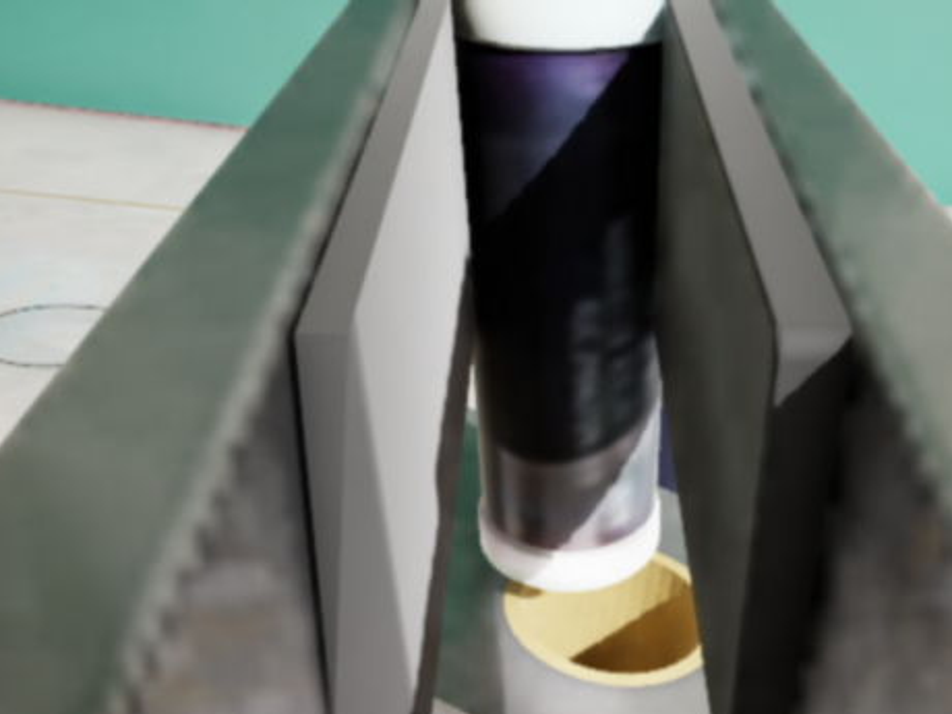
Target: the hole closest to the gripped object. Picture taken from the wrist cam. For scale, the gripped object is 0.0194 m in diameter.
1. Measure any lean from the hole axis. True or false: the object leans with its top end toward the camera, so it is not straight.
True
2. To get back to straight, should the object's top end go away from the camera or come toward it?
Away
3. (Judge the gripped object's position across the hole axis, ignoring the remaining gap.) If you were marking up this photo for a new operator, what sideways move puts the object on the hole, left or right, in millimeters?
Right, 5.9 mm
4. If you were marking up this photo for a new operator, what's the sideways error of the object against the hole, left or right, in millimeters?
Left, 5.9 mm
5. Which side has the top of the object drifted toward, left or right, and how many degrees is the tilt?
Left, 7°
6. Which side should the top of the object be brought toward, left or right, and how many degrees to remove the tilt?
Right, 7°
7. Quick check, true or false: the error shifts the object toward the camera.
False
